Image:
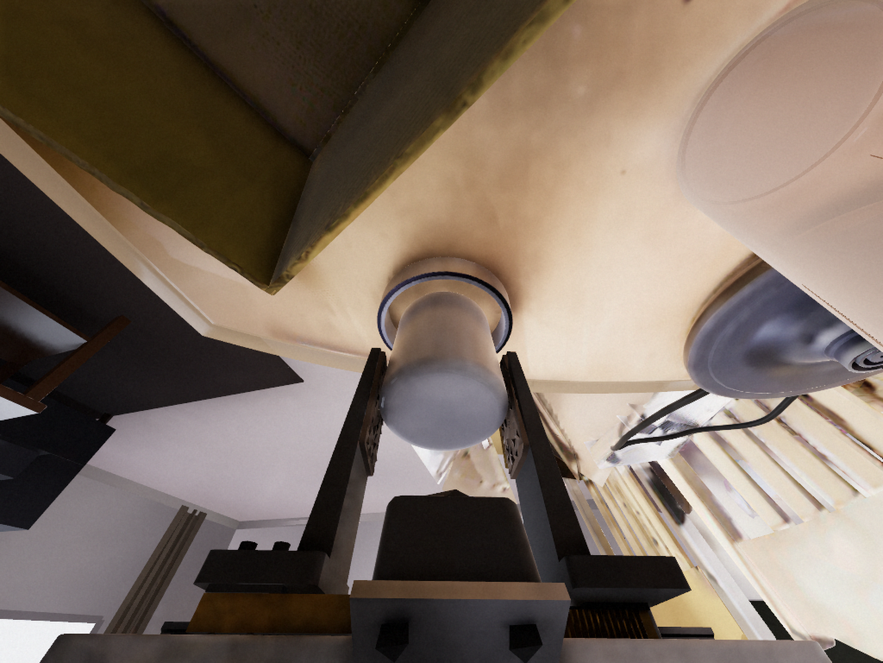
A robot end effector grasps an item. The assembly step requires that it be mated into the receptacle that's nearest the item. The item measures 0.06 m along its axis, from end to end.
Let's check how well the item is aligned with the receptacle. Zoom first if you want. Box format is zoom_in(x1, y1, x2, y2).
zoom_in(270, 180, 590, 500)
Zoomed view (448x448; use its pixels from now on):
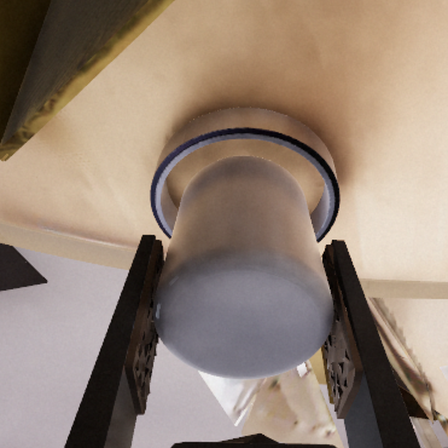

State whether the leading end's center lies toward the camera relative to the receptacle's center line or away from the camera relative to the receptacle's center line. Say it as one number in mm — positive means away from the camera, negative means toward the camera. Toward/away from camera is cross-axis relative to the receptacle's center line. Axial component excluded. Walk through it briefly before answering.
Leading end at (243, 211), receptacle at (244, 209)
Gap along the axis ≈ 7.3 mm
Pushed straight in, it lands at (243, 198)
Its miss has a component of 10.6 px toward the camera
Scale that way ≈ 1.76 px/mm
Offset = 10.6 / 1.76 = 6.0 mm
Final answer: -6.0

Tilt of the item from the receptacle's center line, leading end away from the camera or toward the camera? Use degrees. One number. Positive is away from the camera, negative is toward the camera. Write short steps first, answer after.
If it were straight, the item would be seen about 44° from end-on
It's seen about 33° from end-on
Its tail end leans 44 - 33 = 11° toward the camera, so its leading end points away from the camera
Final answer: 11

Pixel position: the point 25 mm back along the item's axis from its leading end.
(243, 250)

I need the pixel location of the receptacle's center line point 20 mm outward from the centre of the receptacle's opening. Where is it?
(243, 245)

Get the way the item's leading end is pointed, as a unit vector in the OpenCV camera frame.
[0.01, -0.55, 0.84]

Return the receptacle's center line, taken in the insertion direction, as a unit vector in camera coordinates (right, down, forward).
[0.03, -0.69, 0.72]
